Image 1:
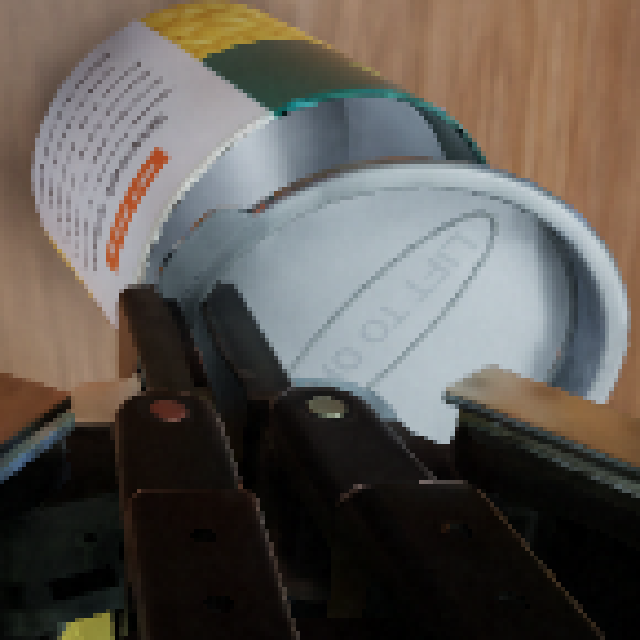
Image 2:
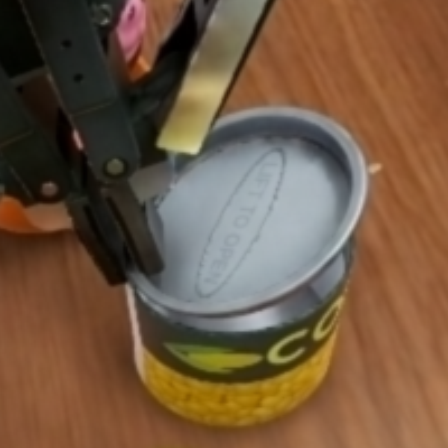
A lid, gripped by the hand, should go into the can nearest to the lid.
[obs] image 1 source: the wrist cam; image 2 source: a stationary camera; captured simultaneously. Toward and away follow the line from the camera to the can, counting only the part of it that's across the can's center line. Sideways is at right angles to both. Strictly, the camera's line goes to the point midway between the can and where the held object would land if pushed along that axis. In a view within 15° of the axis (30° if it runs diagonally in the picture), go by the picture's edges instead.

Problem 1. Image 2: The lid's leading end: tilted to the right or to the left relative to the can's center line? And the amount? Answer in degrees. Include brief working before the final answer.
Leading end at (242, 226)
10 mm back along its center line: (232, 206)
If it were straight, that would be at (243, 202)
The difference has a component of 11.5 px to the left
At about 3.87 px/mm, that's 11.5 / 3.87 = 3.0 mm
Its back end leans asin(3.0 / 10) = 17° that way, so its leading end points to the right
=> 17° right

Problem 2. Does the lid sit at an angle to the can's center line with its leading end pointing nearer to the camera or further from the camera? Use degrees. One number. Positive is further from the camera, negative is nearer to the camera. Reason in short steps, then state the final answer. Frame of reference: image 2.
Leading end at (242, 226)
10 mm back along its center line: (232, 206)
If it were straight, that would be at (243, 202)
The difference has a component of 2.6 px nearer to the camera
At about 2.75 px/mm, that's 2.6 / 2.75 = 0.9 mm
Its back end leans asin(0.9 / 10) = 5° that way, so its leading end points further from the camera
=> 5

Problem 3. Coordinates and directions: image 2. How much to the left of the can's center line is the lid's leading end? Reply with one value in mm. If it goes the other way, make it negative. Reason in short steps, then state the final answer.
Leading end at (242, 226), can at (234, 246)
Gap along the axis ≈ 12.0 mm
Pushed straight in, it lands at (241, 253)
Its miss has a component of 7.7 px to the right
Scale that way ≈ 3.59 px/mm
Offset = 7.7 / 3.59 = 2.1 mm
=> -2.1

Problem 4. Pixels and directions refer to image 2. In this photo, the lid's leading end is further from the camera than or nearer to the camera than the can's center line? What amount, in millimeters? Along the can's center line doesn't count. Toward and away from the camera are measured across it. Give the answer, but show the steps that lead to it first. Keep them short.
Image 2: leading end at (242, 226), can at (234, 246)
Image 1: leading end at (371, 330), can at (322, 280)
Let g be the gap along the axis, d the offset away from image 2's camera, and s the offset to the right in image 2
s ≈ 2.1 mm
In image 2 it looks 5.7 mm out along the axis: 0.64 g + 0.77 d = 5.7
In image 1 it looks 10.4 mm out along the axis: 0.67 g - 0.43 d + 0.61 s = 10.4
Solving: g = 12.0 mm, d = -2.5 mm
=> 2.5 mm nearer
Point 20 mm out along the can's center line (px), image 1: (393, 342)
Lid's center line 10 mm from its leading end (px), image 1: (387, 369)
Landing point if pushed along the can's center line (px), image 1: (330, 293)
